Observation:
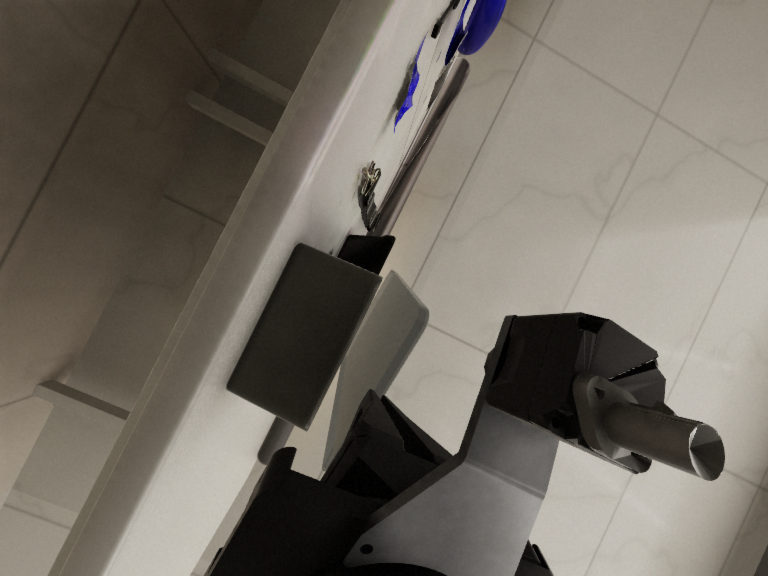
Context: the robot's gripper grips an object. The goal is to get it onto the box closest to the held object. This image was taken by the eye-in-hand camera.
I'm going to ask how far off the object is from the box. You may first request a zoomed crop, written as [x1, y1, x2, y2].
[140, 160, 550, 570]
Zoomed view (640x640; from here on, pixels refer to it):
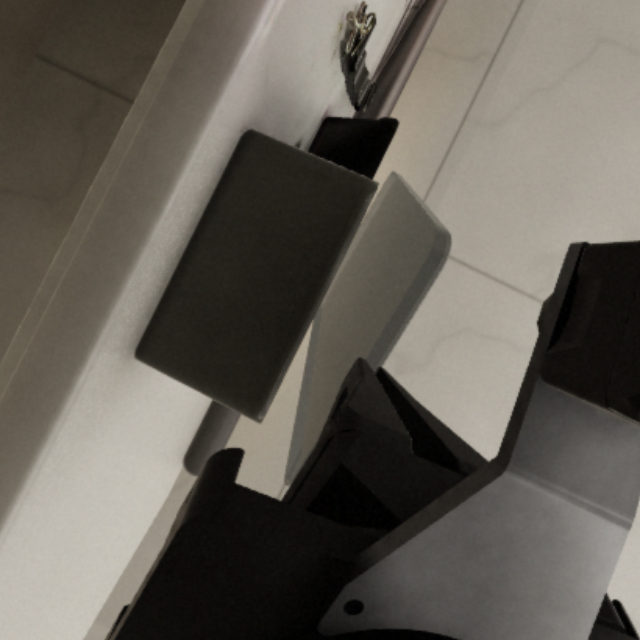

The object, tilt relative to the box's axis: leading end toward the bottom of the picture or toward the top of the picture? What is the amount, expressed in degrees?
up, 1.2°

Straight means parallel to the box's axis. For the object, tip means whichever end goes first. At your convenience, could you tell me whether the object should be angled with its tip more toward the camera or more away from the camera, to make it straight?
Away

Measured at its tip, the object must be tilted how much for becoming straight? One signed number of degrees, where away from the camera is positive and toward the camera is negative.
+4.9°

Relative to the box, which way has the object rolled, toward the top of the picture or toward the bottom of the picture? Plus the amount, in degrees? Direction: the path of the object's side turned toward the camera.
down, 8.5°

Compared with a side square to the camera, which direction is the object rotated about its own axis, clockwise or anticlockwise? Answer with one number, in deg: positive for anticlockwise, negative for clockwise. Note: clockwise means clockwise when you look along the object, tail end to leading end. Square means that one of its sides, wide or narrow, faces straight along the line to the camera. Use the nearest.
20.1

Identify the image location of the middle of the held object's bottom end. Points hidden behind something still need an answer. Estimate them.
(354, 280)

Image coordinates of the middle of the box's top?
(329, 267)

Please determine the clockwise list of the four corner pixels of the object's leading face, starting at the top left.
(392, 168), (442, 233), (279, 501), (316, 300)

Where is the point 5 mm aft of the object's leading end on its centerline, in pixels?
(360, 283)

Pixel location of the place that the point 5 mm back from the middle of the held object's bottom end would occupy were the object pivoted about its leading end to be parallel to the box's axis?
(361, 283)

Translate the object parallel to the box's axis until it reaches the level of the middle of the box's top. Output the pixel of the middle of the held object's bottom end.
(330, 269)
